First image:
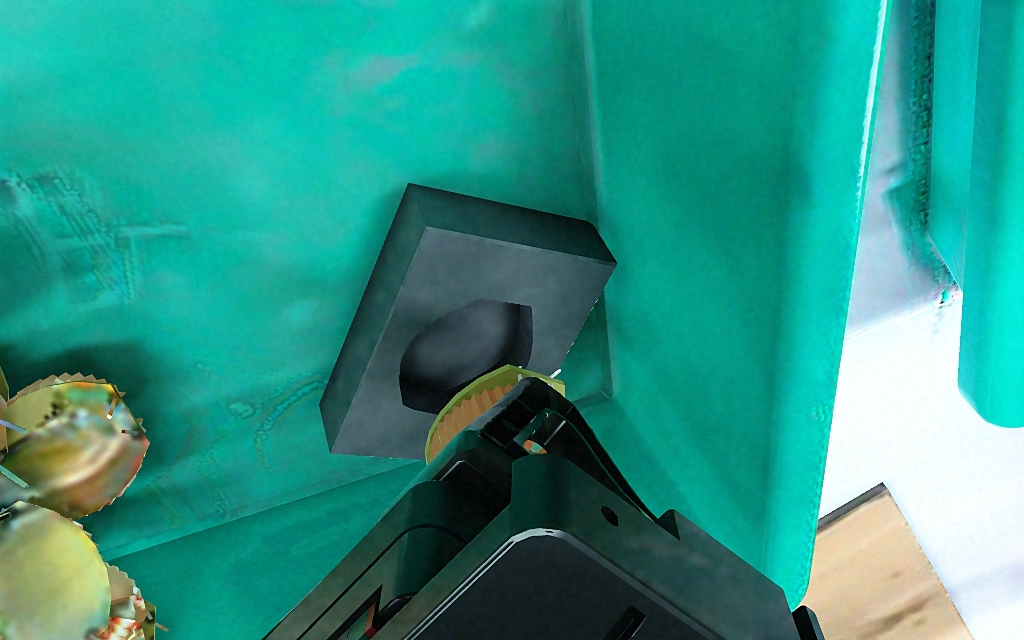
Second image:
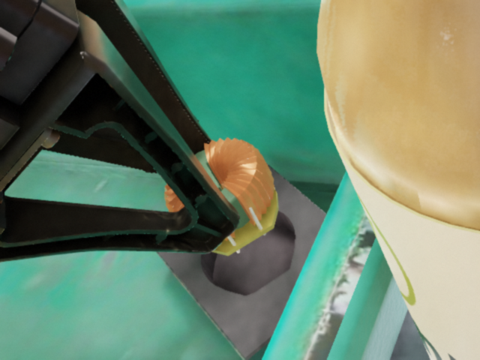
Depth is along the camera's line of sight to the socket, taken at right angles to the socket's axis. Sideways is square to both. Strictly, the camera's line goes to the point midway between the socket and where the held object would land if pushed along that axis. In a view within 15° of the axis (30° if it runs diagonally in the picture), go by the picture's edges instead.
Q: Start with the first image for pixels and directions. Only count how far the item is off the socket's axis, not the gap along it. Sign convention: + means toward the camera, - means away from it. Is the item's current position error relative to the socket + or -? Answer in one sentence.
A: The error is -.

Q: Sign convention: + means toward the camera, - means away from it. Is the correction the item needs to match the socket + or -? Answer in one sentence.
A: The correction is +.

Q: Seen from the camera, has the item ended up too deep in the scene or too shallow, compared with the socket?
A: Too deep
